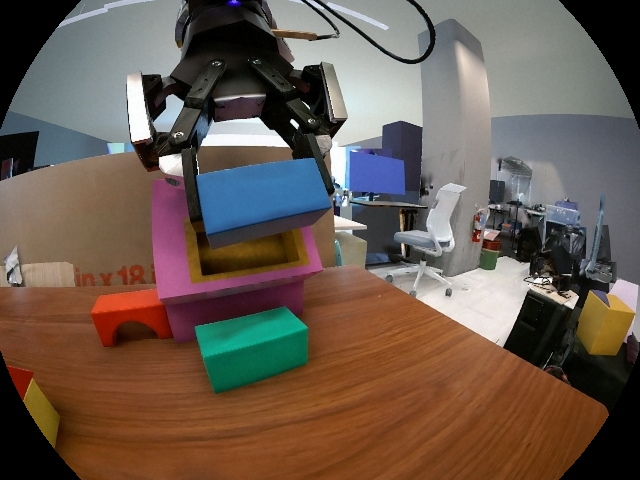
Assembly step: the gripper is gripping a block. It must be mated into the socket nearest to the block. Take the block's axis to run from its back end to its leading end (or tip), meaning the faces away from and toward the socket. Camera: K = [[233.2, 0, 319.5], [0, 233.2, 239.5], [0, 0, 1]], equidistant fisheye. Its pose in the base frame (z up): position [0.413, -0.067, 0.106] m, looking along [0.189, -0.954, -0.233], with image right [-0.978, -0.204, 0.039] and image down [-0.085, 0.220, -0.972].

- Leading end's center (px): x=257, y=212
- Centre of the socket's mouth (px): x=248, y=242
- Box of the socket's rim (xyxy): [194, 215, 300, 276]
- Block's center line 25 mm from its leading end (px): x=264, y=193
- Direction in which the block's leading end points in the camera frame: [-0.37, 0.25, 0.90]
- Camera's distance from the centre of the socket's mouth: 14.6 cm
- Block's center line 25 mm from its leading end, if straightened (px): x=273, y=188
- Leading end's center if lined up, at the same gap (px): x=258, y=228
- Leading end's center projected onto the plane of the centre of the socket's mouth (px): x=248, y=227
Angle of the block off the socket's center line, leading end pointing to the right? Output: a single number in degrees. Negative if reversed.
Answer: 8
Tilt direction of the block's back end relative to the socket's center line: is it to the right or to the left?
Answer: Left
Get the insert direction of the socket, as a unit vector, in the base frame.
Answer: [0.61, -0.57, -0.55]
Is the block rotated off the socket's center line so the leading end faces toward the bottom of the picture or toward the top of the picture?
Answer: Up
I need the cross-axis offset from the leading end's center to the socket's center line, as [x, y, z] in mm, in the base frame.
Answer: [-2.6, 5.0, -8.1]
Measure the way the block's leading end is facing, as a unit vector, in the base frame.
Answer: [0.51, -0.72, -0.47]
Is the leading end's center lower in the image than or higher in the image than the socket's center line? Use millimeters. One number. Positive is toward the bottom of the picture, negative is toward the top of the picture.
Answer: -9.8
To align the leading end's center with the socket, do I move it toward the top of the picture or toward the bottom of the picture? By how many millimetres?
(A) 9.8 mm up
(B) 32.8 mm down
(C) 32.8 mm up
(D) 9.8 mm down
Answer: D
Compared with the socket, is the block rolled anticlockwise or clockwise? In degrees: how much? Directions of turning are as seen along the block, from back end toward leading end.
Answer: Anticlockwise, 5°
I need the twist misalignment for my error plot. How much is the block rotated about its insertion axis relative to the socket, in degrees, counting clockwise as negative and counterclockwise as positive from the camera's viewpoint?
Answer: 5°
